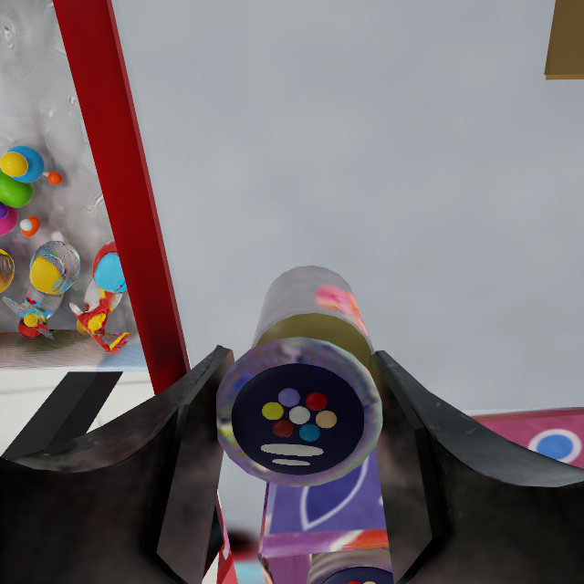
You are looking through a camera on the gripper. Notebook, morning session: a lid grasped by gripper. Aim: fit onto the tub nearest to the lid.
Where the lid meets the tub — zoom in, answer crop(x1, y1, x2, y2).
crop(180, 280, 400, 500)
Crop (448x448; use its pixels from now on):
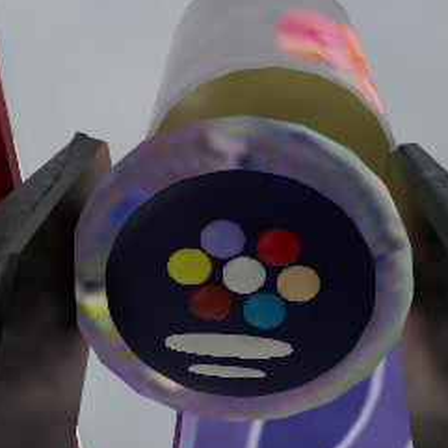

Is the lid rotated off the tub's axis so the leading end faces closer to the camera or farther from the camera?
farther

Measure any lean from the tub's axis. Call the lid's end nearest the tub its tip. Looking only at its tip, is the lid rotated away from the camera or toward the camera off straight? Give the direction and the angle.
Away from the camera, 4.3°

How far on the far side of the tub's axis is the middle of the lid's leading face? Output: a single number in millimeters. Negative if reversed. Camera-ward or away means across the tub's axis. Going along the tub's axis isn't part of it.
-2.1
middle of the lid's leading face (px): (240,265)
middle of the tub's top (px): (269,176)
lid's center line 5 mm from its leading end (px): (240,287)
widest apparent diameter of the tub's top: 166 px
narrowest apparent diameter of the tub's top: 138 px
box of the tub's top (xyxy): [186, 104, 352, 243]
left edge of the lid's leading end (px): (73,267)
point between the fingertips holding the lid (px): (242,135)
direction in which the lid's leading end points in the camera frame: [0.02, -0.36, 0.93]
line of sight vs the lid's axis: 35.8 deg
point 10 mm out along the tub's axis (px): (270,212)
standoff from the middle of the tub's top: 25.0 mm
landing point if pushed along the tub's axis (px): (241,166)
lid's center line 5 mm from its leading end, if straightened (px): (240,289)
